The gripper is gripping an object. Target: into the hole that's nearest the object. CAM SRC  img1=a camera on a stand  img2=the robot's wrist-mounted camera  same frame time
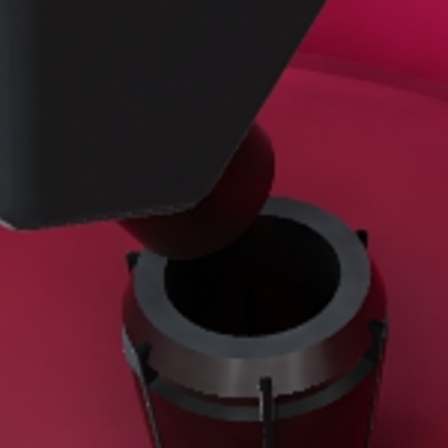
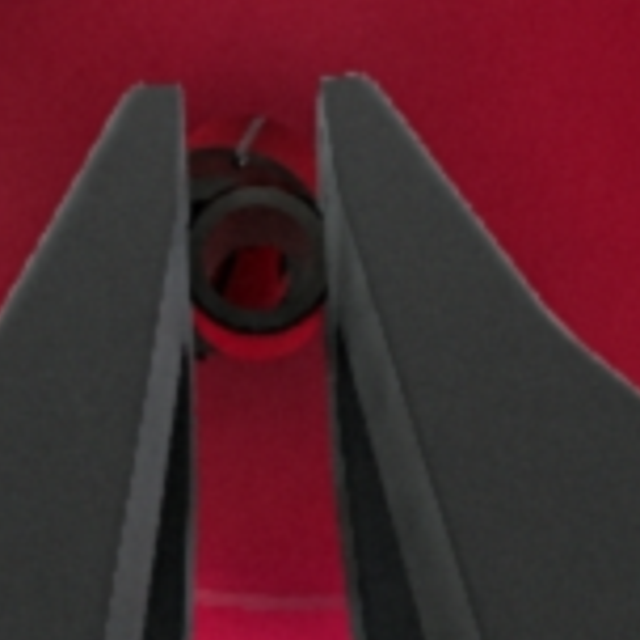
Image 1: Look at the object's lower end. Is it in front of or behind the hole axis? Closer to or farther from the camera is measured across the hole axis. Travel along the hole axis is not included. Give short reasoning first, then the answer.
Image 1: leading end at x=203, y=186, hole at x=252, y=274
Image 2: leading end at x=257, y=291, hole at x=215, y=266
Let g be the gap along the axis, d the offset away from image 1's camera, and s the offset to the right in image 1
s ≈ -2.4 mm
In image 1 it looks 5.1 mm out along the axis: 0.73 g + 0.69 d + 0.01 s = 5.1
In image 2 it looks 3.3 mm across the axis (right is positive): 0.93 d - 0.36 s = 3.3
Solving: g = 4.5 mm, d = 2.6 mm
Answer: Behind
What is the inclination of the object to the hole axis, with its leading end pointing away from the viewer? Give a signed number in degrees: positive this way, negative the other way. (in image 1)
+16
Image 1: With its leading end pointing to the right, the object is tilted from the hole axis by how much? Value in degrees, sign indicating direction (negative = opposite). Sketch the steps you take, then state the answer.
Leading end at x=203, y=186
10 mm back along its center line: x=114, y=102
If it were straight, that would be at x=192, y=48
The difference has a component of 81.2 px to the left
At about 18.61 px/mm, that's 81.2 / 18.61 = 4.4 mm
Its tail end leans asin(4.4 / 10) = 26° that way, so its leading end points to the right
Answer: +26
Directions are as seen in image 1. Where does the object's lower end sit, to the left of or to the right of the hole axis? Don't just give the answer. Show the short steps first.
Leading end at x=203, y=186, hole at x=252, y=274
Gap along the axis ≈ 4.7 mm
Pushed straight in, it lands at x=208, y=247
Its miss has a component of 42.2 px to the left
Scale that way ≈ 17.34 px/mm
Offset = 42.2 / 17.34 = 2.4 mm
Answer: Left
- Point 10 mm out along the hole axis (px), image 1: x=244, y=141
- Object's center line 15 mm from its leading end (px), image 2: x=258, y=257
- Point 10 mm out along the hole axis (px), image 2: x=193, y=319
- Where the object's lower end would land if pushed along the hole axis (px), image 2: x=265, y=267
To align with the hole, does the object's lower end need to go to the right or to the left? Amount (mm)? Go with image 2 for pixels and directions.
Left, 3.3 mm
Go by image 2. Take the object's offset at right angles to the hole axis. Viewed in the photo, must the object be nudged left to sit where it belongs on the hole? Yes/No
Yes
